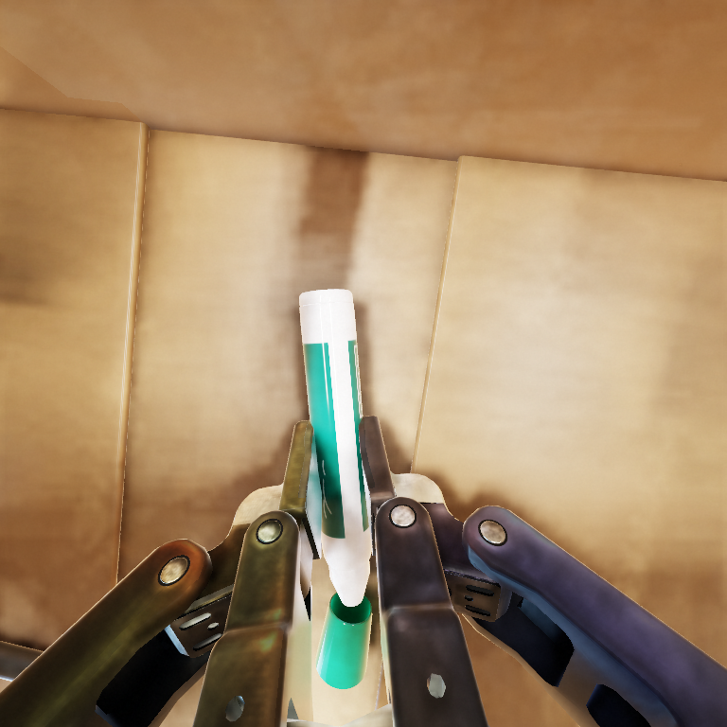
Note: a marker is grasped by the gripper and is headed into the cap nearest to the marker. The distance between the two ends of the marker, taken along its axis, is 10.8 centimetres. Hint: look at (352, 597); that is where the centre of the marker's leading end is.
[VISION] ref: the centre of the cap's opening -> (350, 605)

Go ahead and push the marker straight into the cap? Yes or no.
No. Tilt the marker's tail end 14° right and 2° away from the camera, pivoting on its leading end. Move the marker 1.7 mm away from the camera. Then guide it straight in.
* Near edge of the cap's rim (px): (347, 623)
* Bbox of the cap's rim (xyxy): [331, 590, 370, 623]
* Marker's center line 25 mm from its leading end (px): (346, 532)
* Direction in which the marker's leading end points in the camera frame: [0.08, 0.99, 0.10]
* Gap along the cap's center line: 4.8 mm
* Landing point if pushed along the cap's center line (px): (350, 609)
